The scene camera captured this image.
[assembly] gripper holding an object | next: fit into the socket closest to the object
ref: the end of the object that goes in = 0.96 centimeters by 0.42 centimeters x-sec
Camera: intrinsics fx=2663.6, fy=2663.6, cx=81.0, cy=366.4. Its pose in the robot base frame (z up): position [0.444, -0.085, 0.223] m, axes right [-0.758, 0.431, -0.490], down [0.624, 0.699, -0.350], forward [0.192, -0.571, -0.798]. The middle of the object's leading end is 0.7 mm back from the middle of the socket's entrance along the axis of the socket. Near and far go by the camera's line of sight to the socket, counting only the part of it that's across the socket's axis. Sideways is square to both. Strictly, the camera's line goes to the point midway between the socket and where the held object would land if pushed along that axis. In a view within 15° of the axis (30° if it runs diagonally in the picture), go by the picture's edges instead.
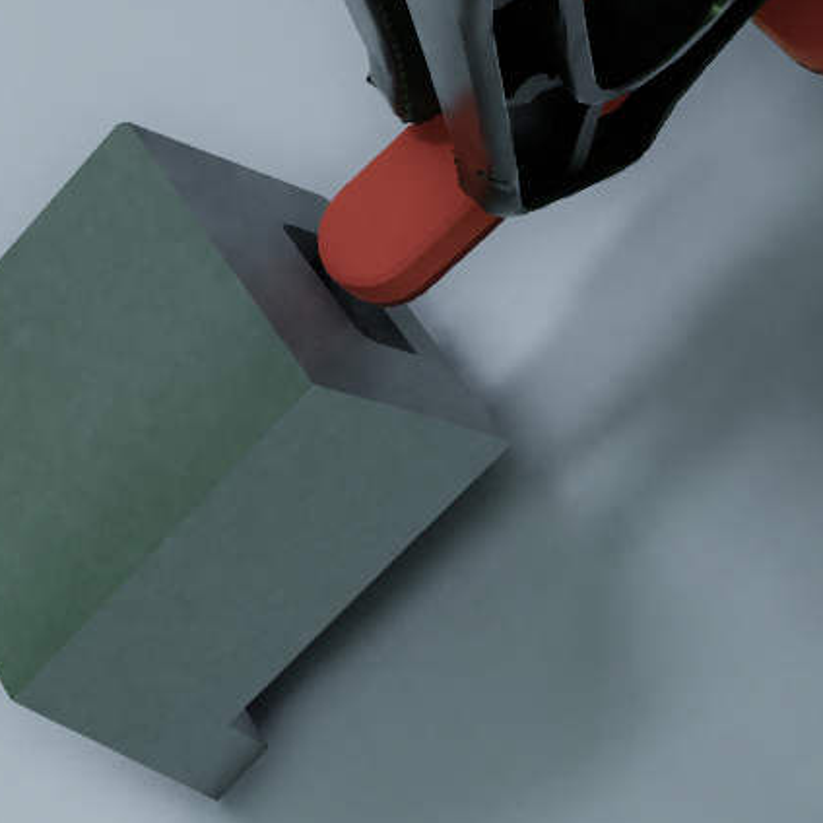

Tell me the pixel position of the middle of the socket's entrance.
(347, 287)
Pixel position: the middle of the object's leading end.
(336, 281)
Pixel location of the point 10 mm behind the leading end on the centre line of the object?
(435, 188)
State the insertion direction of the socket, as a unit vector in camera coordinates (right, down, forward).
[-0.62, 0.69, 0.37]
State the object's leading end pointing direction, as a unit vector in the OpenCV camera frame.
[-0.71, 0.68, 0.20]
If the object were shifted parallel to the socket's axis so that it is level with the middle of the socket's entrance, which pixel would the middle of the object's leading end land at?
(329, 288)
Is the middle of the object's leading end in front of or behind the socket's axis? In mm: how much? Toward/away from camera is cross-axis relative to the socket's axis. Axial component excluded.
In front, 3.2 mm
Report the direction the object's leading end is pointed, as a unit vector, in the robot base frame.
[1.00, 0.05, -0.05]
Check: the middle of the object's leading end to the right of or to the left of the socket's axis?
Left
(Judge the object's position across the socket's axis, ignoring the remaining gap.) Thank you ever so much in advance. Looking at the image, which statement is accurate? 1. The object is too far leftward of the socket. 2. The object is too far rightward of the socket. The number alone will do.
1
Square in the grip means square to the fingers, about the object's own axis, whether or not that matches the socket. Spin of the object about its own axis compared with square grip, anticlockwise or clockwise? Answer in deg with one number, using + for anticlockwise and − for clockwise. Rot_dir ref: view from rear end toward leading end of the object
-5
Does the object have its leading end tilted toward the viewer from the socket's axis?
Yes
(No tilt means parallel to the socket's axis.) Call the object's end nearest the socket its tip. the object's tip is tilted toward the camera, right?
yes
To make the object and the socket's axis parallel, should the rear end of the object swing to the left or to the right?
Left
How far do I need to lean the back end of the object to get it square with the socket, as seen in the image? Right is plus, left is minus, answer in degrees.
-3°
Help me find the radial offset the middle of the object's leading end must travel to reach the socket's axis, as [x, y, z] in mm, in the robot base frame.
[-0.7, -1.1, -3.1]
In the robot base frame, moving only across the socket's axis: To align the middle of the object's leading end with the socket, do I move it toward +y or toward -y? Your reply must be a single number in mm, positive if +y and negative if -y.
-1.1
